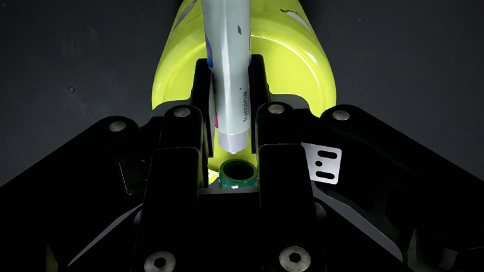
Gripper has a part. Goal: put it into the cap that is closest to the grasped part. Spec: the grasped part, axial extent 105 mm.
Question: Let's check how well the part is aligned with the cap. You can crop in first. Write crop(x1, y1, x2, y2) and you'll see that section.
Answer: crop(150, 30, 320, 200)
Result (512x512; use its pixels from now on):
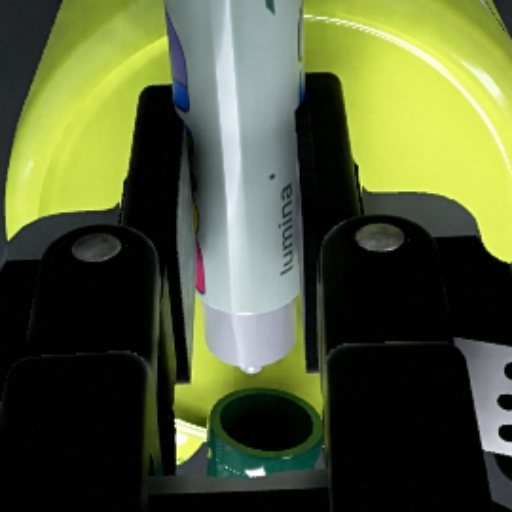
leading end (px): [252, 369]
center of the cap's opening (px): [266, 421]
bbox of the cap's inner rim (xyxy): [219, 393, 312, 450]
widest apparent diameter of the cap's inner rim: 94 px
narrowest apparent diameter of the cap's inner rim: 57 px
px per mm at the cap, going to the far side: 3.8
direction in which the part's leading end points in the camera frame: [0.02, 0.72, 0.69]
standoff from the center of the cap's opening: 11.9 mm
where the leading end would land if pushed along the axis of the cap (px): [244, 432]
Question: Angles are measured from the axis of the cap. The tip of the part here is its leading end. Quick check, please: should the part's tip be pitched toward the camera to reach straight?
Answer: Yes
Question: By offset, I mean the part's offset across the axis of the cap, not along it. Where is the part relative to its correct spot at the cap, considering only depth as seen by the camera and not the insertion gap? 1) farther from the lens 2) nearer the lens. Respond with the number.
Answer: 2
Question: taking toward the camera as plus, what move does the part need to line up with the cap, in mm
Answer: -3.4 mm
